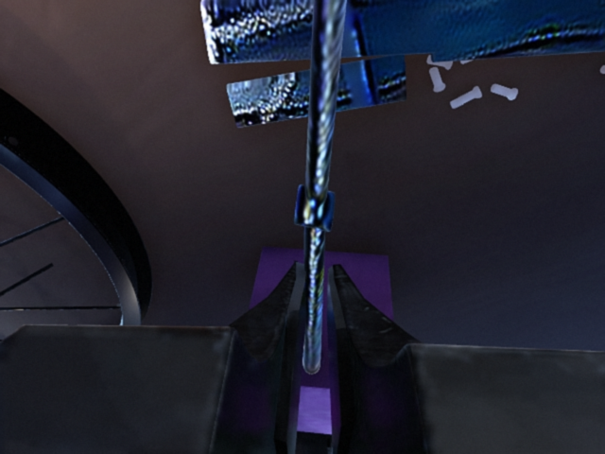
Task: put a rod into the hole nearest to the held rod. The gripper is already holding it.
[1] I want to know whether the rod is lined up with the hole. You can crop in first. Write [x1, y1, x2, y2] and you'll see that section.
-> [250, 310, 370, 430]
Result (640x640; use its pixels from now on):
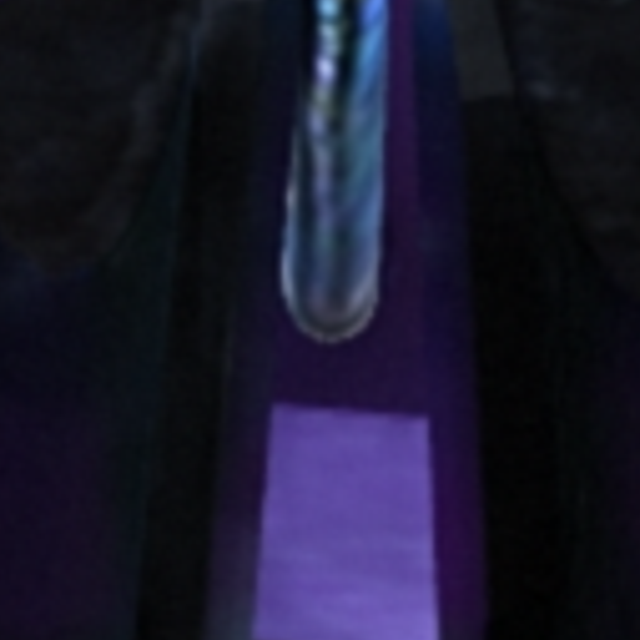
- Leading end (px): (331, 290)
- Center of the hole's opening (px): (336, 254)
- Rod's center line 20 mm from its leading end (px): (340, 163)
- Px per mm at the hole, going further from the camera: 10.5
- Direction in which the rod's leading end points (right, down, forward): [-0.02, 0.73, 0.69]
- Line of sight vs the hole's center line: 29 deg
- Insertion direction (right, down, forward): [-0.01, 0.73, 0.68]
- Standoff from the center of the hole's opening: 5.5 mm
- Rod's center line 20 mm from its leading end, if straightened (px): (338, 162)
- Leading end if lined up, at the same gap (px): (338, 221)
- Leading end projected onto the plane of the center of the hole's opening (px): (329, 322)
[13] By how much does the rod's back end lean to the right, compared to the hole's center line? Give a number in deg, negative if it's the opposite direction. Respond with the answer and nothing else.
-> 0
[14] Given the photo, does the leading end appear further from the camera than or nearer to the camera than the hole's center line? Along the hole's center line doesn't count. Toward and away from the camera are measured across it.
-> Nearer
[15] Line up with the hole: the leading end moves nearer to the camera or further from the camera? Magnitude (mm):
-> 6.3 mm further
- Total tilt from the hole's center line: 0 deg
